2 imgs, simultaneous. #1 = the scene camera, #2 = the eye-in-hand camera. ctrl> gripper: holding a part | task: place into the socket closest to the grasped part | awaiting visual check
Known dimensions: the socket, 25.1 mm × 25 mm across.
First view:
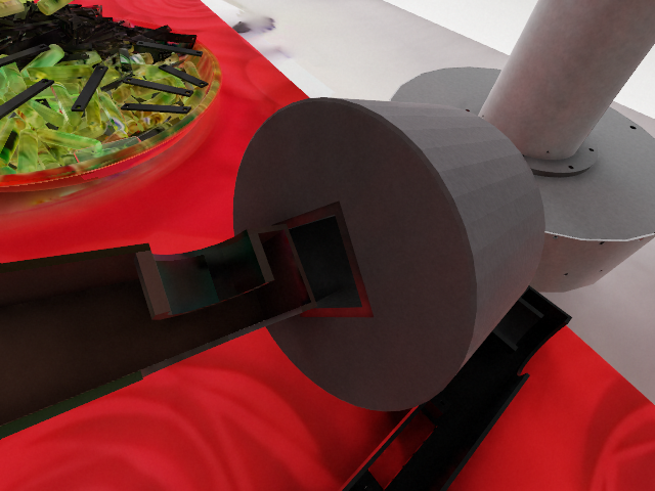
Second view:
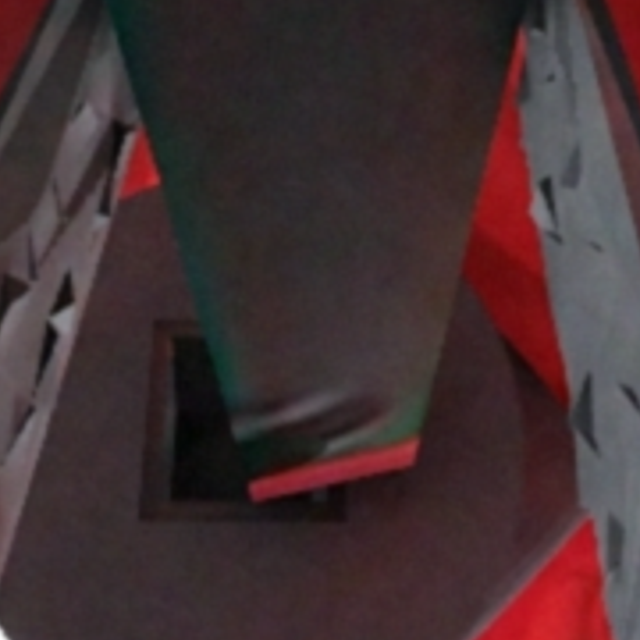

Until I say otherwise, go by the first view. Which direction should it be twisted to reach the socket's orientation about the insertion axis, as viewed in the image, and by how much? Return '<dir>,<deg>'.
clockwise,11

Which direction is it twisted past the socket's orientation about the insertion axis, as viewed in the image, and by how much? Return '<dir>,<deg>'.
counterclockwise,11

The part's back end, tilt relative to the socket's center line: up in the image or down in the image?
Up

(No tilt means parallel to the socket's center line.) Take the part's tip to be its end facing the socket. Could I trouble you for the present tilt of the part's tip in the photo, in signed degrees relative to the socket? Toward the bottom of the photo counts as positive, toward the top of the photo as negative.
+5°

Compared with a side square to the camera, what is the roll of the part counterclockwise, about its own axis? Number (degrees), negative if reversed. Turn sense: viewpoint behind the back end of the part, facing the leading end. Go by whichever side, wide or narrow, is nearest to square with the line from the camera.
7

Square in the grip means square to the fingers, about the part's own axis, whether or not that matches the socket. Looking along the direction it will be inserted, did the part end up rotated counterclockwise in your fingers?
Yes

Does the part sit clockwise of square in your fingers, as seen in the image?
No

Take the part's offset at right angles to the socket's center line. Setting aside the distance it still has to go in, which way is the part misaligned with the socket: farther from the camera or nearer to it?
Farther

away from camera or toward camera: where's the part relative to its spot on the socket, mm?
away from camera, 10.5 mm

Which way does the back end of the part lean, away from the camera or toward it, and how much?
Toward the camera, 5 degrees.

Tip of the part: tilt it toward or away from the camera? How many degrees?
Toward, 5°
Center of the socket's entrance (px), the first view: (317, 266)
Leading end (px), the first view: (276, 277)
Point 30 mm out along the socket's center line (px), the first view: (222, 306)
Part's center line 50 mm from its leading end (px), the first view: (66, 337)
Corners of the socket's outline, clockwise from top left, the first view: (279, 232), (334, 214), (362, 307), (303, 308)
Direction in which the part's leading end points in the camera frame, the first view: [0.66, -0.15, 0.74]
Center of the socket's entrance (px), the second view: (245, 415)
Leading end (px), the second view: (316, 400)
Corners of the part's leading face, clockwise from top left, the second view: (226, 339), (375, 307), (412, 464), (253, 501)
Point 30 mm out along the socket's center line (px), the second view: (250, 337)
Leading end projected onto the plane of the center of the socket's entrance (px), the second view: (313, 416)
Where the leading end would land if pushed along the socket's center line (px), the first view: (294, 269)
